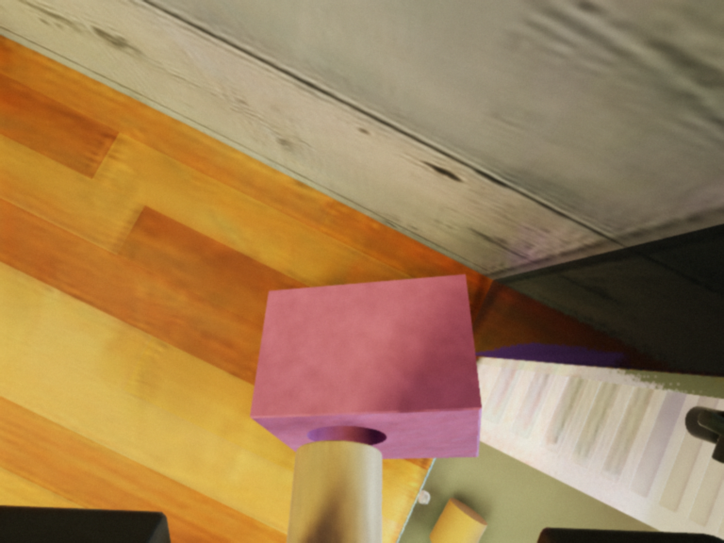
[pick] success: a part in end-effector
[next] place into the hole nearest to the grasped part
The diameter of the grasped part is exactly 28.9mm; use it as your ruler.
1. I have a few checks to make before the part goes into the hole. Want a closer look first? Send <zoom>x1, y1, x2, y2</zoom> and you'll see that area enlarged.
<zoom>190, 273, 460, 543</zoom>
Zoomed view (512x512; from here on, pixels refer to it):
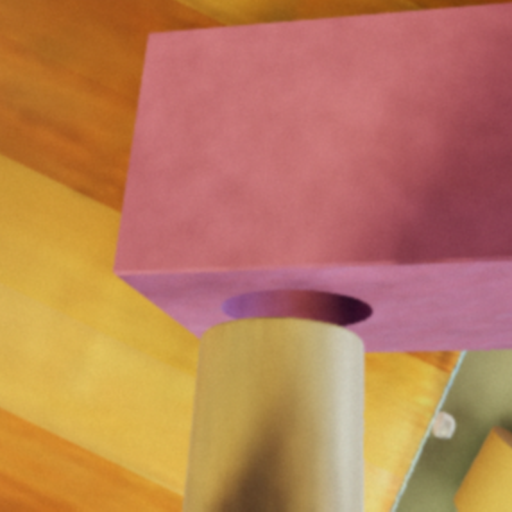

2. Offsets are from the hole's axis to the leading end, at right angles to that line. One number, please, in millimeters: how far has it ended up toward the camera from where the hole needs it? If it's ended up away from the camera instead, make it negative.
+18.1 mm

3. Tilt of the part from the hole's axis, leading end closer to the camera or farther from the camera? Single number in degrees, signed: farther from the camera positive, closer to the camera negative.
+3

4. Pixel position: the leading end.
(282,340)

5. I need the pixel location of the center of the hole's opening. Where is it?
(296,310)

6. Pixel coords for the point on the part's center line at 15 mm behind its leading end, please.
(277,432)

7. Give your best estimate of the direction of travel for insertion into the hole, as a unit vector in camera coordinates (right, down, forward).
[0.02, -0.83, 0.55]

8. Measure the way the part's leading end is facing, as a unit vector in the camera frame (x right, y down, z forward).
[0.02, -0.80, 0.59]

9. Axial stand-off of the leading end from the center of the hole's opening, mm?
9.7 mm

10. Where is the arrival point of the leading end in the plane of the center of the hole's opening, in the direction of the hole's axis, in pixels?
(284,284)

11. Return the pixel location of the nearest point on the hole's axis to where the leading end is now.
(295,361)
